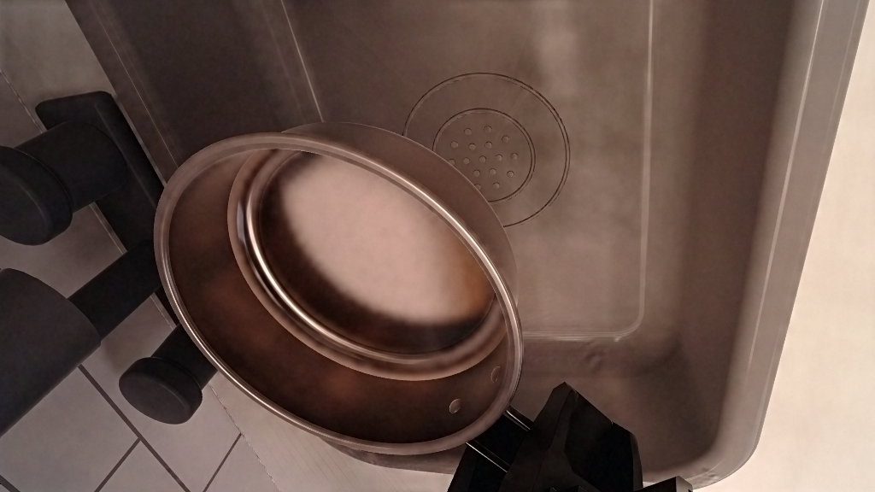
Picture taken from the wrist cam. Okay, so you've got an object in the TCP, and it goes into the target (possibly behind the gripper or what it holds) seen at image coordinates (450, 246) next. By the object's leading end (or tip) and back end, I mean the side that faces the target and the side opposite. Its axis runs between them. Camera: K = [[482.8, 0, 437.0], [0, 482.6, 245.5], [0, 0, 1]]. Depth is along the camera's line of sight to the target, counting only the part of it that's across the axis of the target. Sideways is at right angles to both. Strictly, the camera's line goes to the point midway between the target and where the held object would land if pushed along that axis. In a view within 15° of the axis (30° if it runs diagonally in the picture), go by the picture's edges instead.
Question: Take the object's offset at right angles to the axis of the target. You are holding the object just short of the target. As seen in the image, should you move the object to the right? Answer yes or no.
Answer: Yes
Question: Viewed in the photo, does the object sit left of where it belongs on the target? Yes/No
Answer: Yes
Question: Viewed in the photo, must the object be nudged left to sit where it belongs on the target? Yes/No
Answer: No
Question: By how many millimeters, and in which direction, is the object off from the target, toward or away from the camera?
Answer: 10.7 mm away from the camera
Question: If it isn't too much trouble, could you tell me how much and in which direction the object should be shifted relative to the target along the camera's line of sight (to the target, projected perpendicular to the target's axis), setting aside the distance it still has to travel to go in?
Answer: 10.7 mm toward the camera
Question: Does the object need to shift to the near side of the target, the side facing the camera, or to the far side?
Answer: near
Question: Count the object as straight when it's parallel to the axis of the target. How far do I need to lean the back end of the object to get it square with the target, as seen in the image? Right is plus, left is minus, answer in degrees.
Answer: 3°
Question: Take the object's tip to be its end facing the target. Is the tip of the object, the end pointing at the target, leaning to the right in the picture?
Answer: Yes
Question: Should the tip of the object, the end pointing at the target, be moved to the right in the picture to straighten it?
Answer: No
